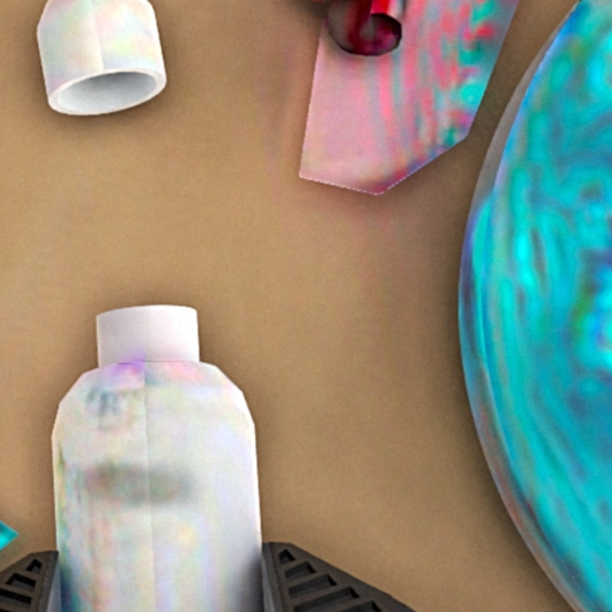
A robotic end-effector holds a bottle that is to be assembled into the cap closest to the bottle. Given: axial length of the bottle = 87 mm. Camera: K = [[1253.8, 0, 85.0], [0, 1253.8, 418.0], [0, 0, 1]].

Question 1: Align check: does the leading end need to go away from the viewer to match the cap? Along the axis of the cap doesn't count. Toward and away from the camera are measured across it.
Yes
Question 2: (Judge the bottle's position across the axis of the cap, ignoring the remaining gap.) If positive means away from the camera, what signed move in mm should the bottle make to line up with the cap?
+9.8 mm
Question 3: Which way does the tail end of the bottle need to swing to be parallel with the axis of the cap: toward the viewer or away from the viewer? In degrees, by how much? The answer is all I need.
0.0°
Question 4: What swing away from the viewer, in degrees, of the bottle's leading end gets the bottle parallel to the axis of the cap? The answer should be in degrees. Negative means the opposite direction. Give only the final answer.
0.0
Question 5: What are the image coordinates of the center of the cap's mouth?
x=107, y=92
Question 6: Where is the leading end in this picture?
x=146, y=315
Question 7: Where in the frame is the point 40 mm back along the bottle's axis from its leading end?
x=160, y=574
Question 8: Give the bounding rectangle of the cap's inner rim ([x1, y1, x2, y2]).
[57, 71, 156, 111]
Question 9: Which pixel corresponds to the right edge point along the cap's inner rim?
x=157, y=82
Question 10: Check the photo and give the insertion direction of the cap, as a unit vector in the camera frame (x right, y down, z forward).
[-0.17, -0.98, 0.10]
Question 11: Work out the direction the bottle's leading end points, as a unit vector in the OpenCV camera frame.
[-0.05, -0.99, 0.10]
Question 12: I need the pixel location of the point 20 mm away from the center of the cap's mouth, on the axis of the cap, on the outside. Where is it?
x=127, y=207
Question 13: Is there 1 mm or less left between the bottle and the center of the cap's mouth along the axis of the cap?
No
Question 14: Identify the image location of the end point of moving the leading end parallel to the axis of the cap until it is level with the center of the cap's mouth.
x=102, y=70
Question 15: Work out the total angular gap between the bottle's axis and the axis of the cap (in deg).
6.8°
